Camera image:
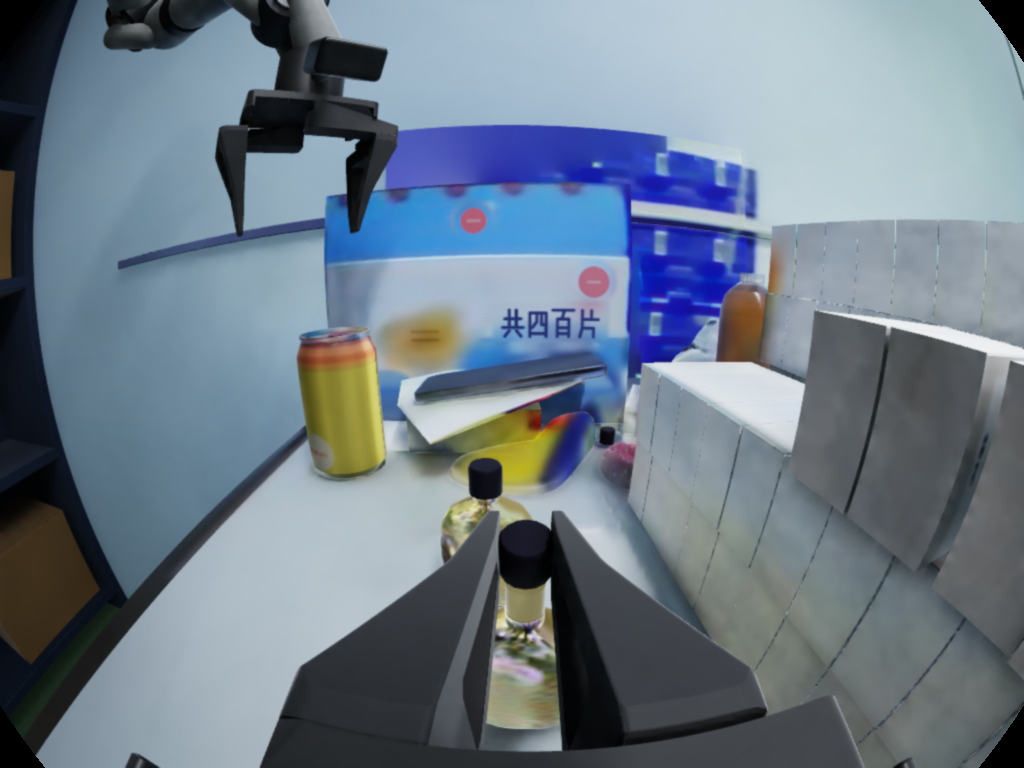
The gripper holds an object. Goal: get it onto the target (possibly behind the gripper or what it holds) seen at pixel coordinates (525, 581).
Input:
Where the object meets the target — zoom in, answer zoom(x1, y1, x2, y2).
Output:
zoom(460, 510, 570, 620)
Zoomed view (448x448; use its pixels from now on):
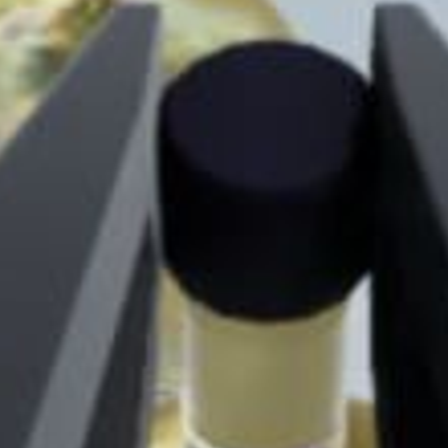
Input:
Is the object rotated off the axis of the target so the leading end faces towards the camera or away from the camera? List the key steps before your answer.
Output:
If it were straight, the object would be seen about 49° from end-on
It's seen about 38° from end-on
Its top leans 49 - 38 = 11° towards the camera, so its leading end points away from the camera
=> away
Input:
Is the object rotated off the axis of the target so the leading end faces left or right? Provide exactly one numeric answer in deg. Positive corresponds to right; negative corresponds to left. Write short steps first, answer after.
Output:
Leading end at (268, 241)
10 mm back along its center line: (269, 150)
If it were straight, that would be at (270, 130)
The difference has a component of 0.0 px left
At about 15.19 px/mm, that's 0.0 / 15.19 = 0.0 mm
Its top leans asin(0.0 / 10) = 0° that way
=> 0
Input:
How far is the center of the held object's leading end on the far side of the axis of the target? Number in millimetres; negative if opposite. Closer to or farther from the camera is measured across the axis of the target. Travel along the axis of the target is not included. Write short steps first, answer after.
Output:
Leading end at (268, 241), target at (266, 292)
Gap along the axis ≈ 3.2 mm
Pushed straight on, it lands at (267, 274)
Its miss has a component of 17.7 px away from the camera
Scale that way ≈ 9.31 px/mm
Offset = 17.7 / 9.31 = 1.9 mm
=> 1.9
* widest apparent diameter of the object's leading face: 219 px
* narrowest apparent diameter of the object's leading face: 166 px
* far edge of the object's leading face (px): (269, 160)
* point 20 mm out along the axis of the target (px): (270, 63)
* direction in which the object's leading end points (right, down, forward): [0.01, 0.89, 0.45]
